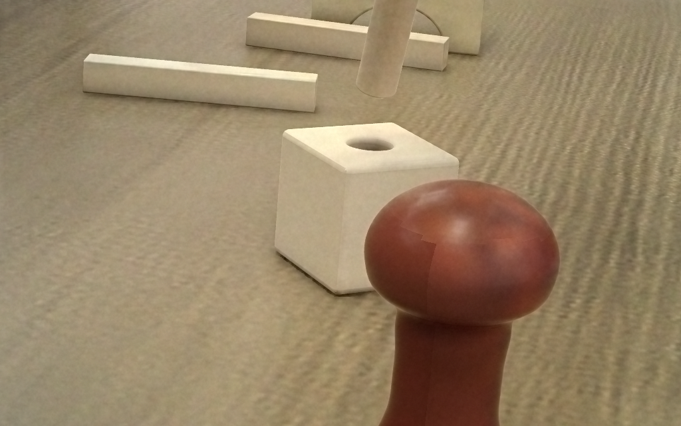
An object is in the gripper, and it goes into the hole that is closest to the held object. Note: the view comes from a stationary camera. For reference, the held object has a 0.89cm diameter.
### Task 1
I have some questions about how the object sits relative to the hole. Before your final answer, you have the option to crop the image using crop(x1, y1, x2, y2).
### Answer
crop(240, 0, 510, 270)
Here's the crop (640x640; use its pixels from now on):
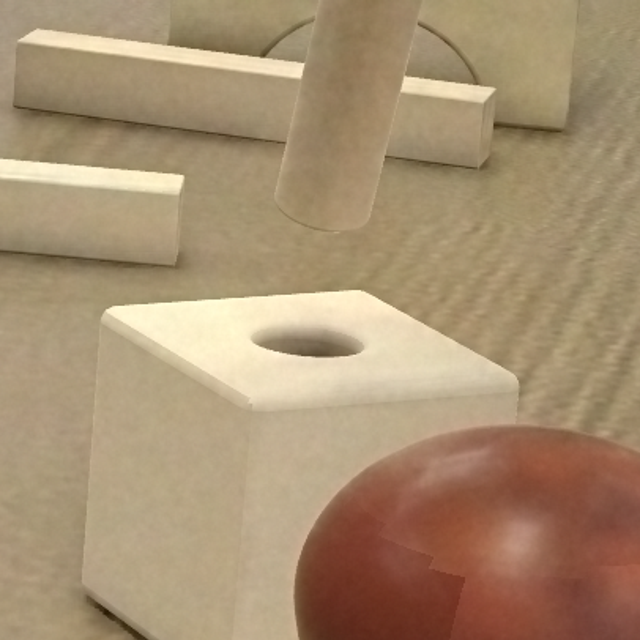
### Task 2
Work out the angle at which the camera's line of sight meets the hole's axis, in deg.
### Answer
74°
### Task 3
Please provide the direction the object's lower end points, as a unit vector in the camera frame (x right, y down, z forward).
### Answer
[-0.19, 0.81, 0.55]
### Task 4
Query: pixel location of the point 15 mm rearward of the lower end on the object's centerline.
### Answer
x=355, y=63
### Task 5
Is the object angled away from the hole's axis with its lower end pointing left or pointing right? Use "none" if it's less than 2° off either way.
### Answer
Left
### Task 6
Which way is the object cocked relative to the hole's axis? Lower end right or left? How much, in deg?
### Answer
Left, 7°
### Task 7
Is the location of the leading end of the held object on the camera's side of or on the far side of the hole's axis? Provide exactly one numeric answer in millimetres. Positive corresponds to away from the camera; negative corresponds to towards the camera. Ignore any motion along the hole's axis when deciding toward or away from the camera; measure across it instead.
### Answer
-0.2
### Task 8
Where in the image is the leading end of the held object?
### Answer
x=321, y=208
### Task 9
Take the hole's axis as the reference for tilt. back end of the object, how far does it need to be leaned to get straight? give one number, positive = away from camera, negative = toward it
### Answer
+15°
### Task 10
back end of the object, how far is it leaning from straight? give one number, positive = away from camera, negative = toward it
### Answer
-15°
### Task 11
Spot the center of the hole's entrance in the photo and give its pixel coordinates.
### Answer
x=307, y=338
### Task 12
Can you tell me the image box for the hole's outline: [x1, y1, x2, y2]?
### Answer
[252, 322, 363, 354]
